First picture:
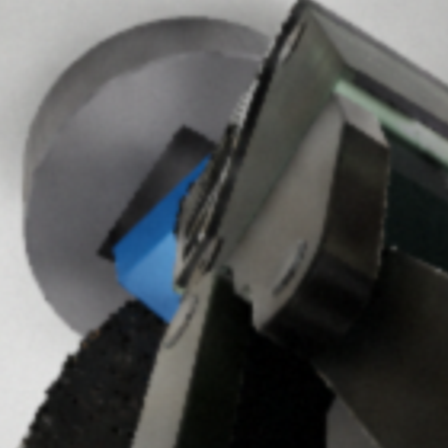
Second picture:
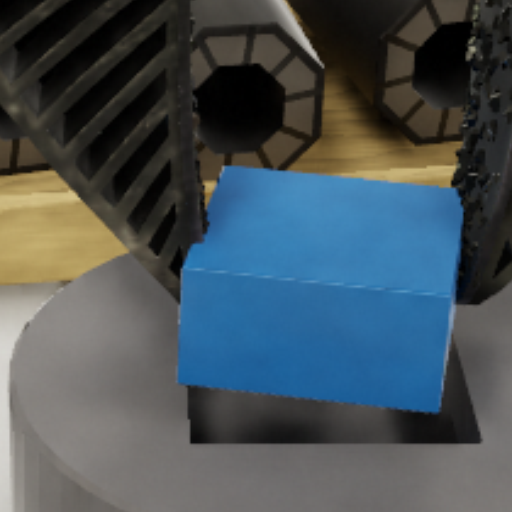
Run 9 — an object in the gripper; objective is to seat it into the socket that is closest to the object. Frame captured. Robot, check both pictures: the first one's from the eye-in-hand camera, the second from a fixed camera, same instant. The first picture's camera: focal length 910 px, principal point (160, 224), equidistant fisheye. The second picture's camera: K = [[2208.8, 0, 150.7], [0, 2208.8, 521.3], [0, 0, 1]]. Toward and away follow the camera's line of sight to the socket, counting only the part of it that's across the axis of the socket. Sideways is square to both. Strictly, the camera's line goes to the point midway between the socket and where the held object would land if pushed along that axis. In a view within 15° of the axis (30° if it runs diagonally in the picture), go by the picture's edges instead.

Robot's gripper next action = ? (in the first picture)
Tilt the object's tail end 3.1° away from the viewer, pivoting on its leading end. Roll it 12.3° anticlockwise, as seen from its tail end. Shift the object 1.5 mm toward the viewer. Then guide it straight in.
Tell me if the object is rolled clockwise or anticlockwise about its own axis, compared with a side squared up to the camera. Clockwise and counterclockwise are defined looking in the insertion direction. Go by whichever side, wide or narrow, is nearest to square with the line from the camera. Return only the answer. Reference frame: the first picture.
Anticlockwise
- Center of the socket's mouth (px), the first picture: (204, 225)
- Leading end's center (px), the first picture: (214, 242)
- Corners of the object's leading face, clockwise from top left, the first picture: (112, 247), (216, 146), (312, 237), (211, 328)
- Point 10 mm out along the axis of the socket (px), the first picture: (216, 254)
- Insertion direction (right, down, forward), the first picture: [-0.14, -0.47, 0.87]
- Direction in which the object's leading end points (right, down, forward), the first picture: [-0.10, -0.43, 0.90]
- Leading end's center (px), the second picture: (322, 341)
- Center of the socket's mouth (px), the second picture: (323, 367)
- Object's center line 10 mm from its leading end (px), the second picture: (329, 245)
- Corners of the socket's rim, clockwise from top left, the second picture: (179, 299), (443, 299), (483, 443), (190, 444)
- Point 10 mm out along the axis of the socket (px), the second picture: (330, 277)
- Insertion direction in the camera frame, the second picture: [-0.02, 0.82, 0.58]
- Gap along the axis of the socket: 3.8 mm
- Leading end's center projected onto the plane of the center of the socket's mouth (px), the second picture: (319, 375)
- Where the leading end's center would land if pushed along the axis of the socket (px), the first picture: (209, 231)
